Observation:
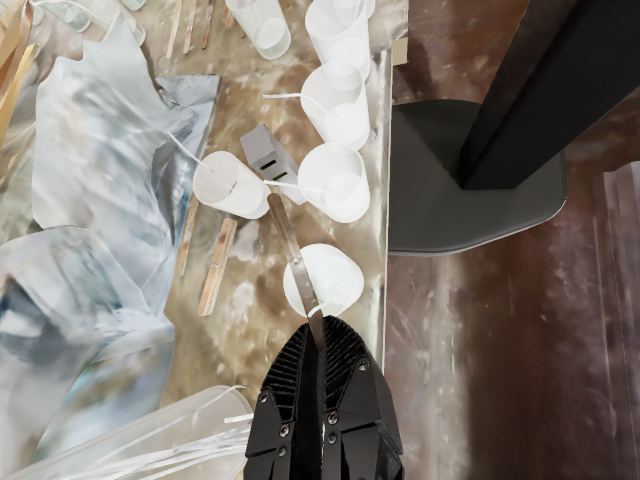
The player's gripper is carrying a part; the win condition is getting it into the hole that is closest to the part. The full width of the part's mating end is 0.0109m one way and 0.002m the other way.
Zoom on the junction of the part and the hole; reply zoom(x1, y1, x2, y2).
zoom(220, 150, 320, 250)
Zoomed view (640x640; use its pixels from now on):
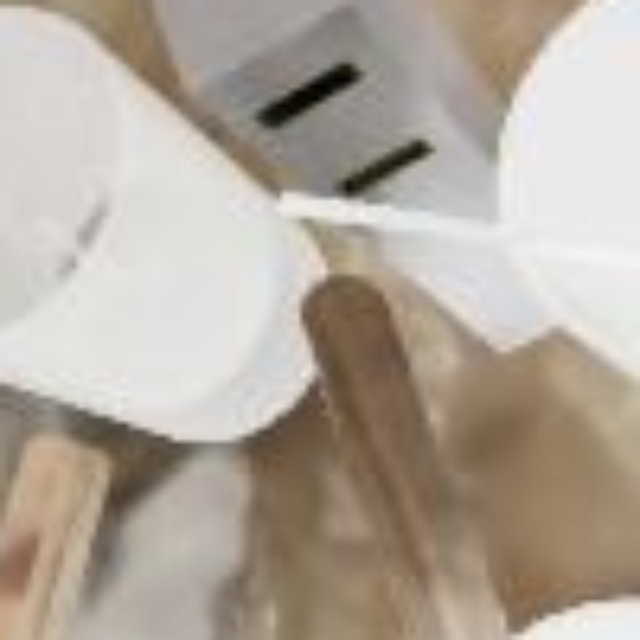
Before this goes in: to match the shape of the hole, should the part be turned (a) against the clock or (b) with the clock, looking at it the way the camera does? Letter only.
a
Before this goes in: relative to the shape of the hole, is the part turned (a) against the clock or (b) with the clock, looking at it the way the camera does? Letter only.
b
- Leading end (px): (331,278)
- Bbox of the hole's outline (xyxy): [256, 62, 360, 128]
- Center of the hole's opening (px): (308,96)
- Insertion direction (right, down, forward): [-0.37, -0.89, 0.28]
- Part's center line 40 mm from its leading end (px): (431,563)
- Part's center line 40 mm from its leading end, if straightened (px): (437,562)
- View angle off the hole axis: 54°
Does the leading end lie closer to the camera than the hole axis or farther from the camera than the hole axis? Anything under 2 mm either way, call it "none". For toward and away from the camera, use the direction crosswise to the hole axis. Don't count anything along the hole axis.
Farther
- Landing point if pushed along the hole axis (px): (275,128)
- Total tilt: 1°
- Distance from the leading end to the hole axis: 6.7 mm
